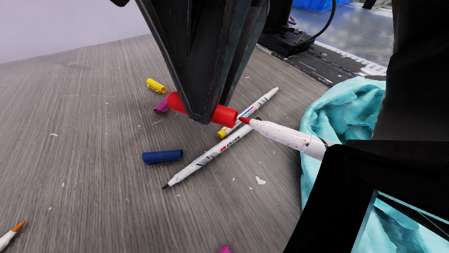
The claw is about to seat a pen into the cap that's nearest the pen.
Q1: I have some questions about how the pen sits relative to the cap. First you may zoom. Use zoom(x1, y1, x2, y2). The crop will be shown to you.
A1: zoom(210, 70, 310, 170)
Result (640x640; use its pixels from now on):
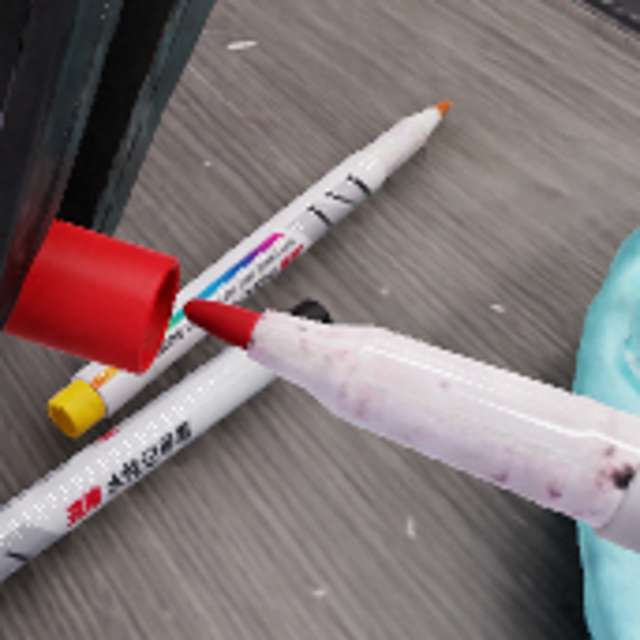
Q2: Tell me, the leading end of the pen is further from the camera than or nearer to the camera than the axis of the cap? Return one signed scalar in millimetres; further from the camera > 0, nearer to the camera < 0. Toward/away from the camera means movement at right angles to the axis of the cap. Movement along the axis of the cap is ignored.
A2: 1.9
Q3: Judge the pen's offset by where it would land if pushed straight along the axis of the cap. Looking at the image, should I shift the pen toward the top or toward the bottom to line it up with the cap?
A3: Shift it toward the bottom of the image.
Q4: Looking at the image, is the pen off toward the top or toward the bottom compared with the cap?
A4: It's off toward the top of the image.
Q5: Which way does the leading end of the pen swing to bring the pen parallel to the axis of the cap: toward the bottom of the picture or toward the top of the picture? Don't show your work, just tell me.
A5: down
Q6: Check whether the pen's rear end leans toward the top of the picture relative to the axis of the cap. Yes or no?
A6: no
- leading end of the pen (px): [184, 306]
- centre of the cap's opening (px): [160, 318]
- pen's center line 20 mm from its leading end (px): [405, 391]
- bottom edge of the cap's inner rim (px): [144, 368]
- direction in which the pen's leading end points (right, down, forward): [-0.86, -0.36, 0.37]
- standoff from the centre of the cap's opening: 1.4 mm
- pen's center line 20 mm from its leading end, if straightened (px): [410, 376]
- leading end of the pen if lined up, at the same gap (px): [175, 323]
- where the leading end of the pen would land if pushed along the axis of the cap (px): [170, 301]
